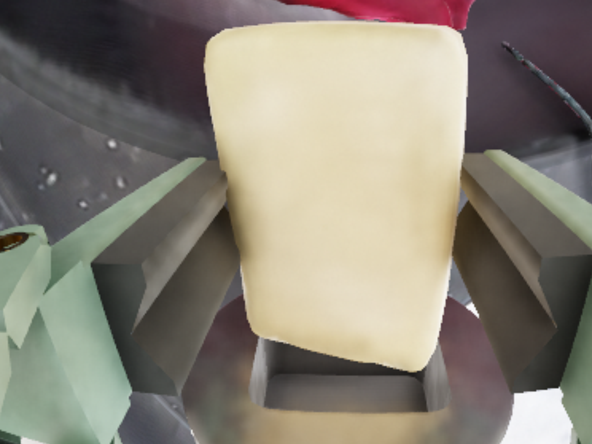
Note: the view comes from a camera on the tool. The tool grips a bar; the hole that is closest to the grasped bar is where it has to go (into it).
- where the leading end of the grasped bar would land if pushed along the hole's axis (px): x=349, y=334
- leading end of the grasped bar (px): x=350, y=323
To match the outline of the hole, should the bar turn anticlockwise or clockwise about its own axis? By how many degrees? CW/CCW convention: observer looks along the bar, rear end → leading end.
19 degrees anticlockwise
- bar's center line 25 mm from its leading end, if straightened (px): x=355, y=240
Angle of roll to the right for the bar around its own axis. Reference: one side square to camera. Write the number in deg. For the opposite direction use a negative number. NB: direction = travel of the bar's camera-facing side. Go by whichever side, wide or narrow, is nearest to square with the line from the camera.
-18
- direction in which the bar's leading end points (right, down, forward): [0.04, 0.89, 0.45]
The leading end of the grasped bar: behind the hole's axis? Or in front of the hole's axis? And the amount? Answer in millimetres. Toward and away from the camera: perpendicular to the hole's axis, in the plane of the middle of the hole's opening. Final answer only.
9.9 mm behind
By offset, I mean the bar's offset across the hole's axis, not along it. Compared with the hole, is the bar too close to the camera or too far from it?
Too far
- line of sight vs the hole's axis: 43 degrees
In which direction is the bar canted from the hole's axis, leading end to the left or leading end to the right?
right
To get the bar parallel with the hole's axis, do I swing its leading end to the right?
no
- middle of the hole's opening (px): x=349, y=362
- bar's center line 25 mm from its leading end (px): x=349, y=240
